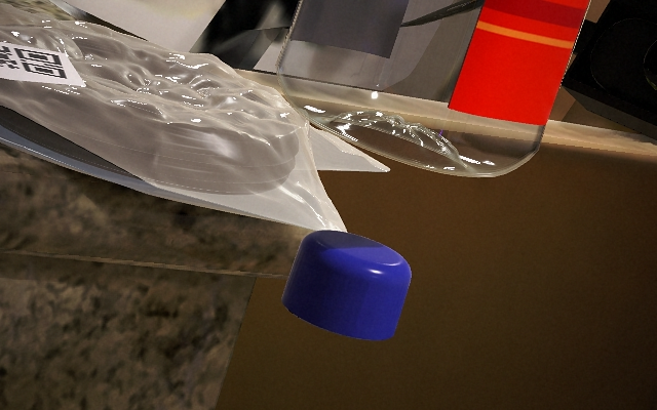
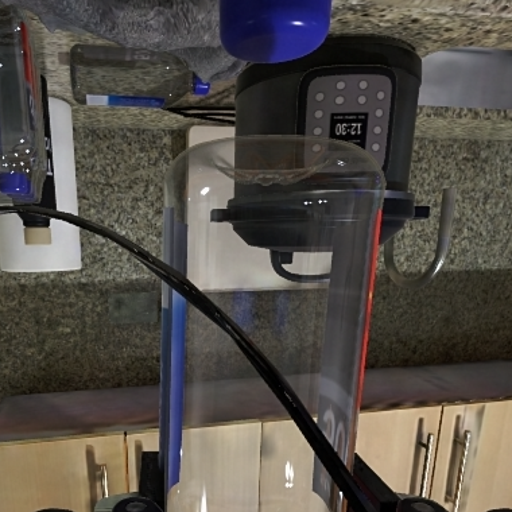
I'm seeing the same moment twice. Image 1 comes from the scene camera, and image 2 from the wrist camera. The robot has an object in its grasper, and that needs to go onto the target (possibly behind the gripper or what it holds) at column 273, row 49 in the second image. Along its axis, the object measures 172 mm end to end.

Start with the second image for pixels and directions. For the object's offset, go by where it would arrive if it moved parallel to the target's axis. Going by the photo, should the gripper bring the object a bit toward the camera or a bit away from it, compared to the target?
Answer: A bit away from the camera, 0.8 mm.
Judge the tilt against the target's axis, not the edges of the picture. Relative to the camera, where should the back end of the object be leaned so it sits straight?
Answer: Away from the camera
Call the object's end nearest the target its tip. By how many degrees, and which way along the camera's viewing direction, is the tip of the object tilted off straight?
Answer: 4° away from the camera
